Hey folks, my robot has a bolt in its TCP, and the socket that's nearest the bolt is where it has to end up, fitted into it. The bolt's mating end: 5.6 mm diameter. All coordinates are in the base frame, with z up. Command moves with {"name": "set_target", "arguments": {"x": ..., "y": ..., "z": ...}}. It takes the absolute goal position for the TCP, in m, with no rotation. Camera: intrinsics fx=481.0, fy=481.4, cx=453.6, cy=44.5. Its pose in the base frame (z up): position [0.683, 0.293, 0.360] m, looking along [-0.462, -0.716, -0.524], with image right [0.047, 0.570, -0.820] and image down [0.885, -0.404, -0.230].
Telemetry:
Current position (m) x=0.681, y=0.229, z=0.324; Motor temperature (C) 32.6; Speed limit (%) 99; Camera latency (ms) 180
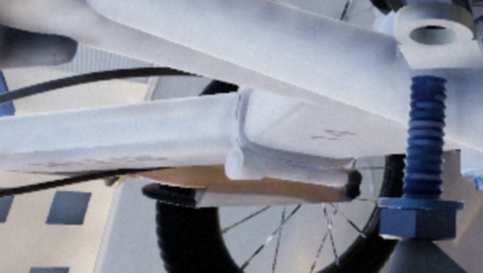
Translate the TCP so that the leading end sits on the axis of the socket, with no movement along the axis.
{"name": "set_target", "arguments": {"x": 0.681, "y": 0.231, "z": 0.325}}
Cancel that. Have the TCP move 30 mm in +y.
{"name": "set_target", "arguments": {"x": 0.681, "y": 0.259, "z": 0.324}}
